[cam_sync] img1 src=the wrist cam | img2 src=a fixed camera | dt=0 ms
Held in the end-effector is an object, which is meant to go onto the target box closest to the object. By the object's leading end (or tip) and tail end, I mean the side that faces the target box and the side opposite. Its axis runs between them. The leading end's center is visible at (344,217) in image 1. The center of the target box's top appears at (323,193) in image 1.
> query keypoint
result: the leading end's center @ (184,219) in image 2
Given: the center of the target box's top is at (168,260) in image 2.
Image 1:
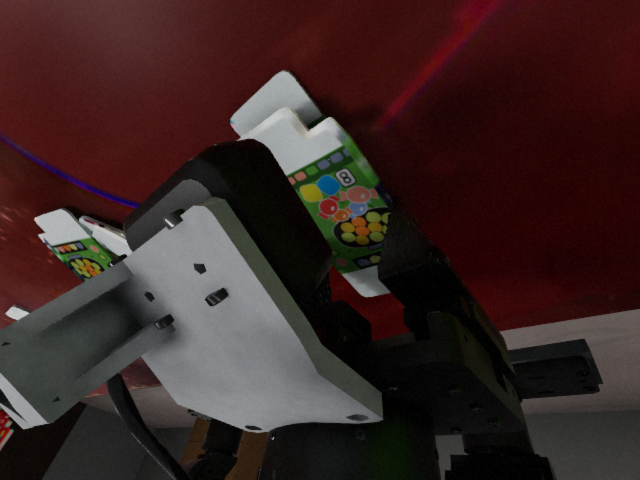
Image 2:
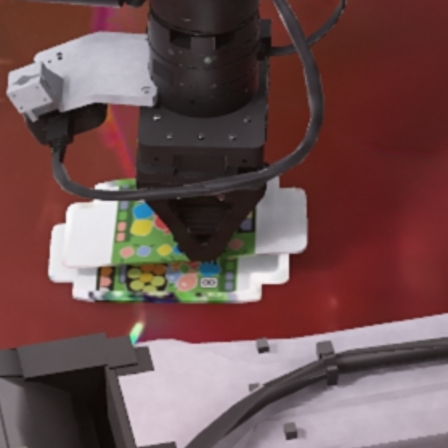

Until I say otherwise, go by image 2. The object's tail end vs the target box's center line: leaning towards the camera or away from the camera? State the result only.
Towards

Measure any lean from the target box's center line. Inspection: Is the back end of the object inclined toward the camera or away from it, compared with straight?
The back end is inclined 5° toward the camera.

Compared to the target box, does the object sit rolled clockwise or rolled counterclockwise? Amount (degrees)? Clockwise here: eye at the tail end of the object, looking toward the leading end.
1° counterclockwise

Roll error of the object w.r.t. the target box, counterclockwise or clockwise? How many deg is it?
1° counterclockwise

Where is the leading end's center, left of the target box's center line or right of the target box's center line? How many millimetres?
10.0 mm right

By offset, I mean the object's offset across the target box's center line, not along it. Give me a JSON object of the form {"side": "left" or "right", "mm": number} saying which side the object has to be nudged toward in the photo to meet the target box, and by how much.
{"side": "left", "mm": 10.0}

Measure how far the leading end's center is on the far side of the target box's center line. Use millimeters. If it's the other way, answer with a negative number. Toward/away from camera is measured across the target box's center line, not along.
11.0

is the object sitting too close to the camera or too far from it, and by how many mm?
too far from the camera, 11.0 mm
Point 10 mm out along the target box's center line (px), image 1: (321,203)
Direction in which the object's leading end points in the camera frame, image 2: [0.20, 0.66, 0.72]
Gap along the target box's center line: 20.8 mm
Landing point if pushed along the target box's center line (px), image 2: (185,246)
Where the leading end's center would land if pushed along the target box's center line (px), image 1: (347,195)
